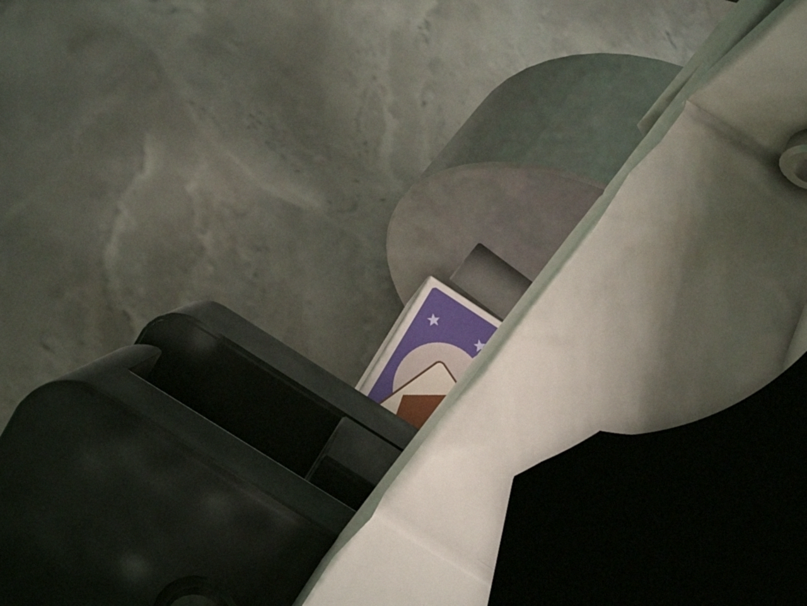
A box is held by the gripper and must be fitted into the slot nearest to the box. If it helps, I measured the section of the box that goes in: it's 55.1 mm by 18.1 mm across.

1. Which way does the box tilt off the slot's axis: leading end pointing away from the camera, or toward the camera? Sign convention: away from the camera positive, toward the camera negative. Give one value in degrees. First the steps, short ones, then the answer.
If it were straight, the box would be seen about 59° from end-on
It's seen about 61° from end-on
Its rear end leans 61 - 59 = 2° away from the camera, so its leading end points toward the camera
So: -2

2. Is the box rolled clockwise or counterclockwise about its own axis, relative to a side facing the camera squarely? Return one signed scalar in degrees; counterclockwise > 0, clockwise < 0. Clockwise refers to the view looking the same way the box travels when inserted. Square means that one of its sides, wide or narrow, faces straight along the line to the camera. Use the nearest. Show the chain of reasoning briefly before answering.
Across its leading end, its midline runs from [418, 287] to [606, 410]
Square to the camera, that would run from [413, 299] to [618, 402]
So it's rolled about 13° clockwise
So: -13

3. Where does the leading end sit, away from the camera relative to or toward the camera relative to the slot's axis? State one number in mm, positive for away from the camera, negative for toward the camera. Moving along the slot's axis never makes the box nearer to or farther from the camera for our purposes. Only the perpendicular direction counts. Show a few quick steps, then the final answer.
Leading end at [513, 349], slot at [560, 334]
Gap along the axis ≈ 3.3 mm
Pushed straight in, it lands at [519, 339]
Its miss has a component of 25.2 px away from the camera
Scale that way ≈ 2.27 px/mm
Offset = 25.2 / 2.27 = 11.1 mm
So: 11.1

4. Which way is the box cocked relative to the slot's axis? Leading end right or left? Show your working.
Leading end at [513, 349]
10 mm back along its center line: [496, 382]
If it were straight, that would be at [494, 380]
The difference has a component of 3.0 px right
At about 4.28 px/mm, that's 3.0 / 4.28 = 0.7 mm
Its rear end leans asin(0.7 / 10) = 4° that way, so its leading end points left
So: Left

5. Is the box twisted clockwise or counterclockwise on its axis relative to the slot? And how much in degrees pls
0 degrees

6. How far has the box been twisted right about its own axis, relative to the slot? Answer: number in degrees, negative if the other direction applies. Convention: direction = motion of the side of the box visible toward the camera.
0
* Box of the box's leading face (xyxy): [408, 272, 627, 418]
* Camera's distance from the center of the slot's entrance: 16.6 cm
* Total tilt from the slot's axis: 4 degrees
